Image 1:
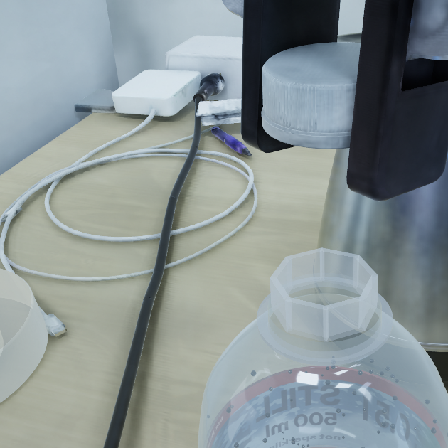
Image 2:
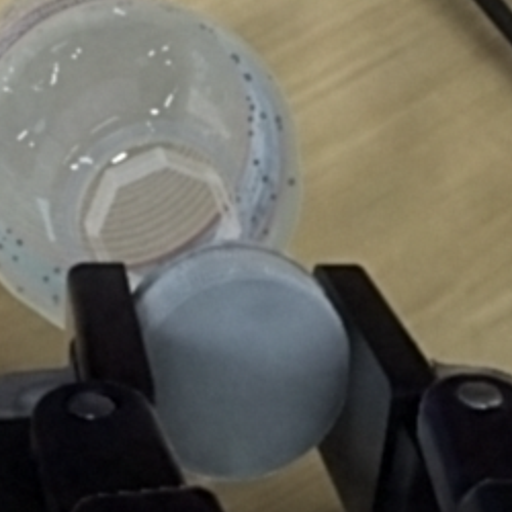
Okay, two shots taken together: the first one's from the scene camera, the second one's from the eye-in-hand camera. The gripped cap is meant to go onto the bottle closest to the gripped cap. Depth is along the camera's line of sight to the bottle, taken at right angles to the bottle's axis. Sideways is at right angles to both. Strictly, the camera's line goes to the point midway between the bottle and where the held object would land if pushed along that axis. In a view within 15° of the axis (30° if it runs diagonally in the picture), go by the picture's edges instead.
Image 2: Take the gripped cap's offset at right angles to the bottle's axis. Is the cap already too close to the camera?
No
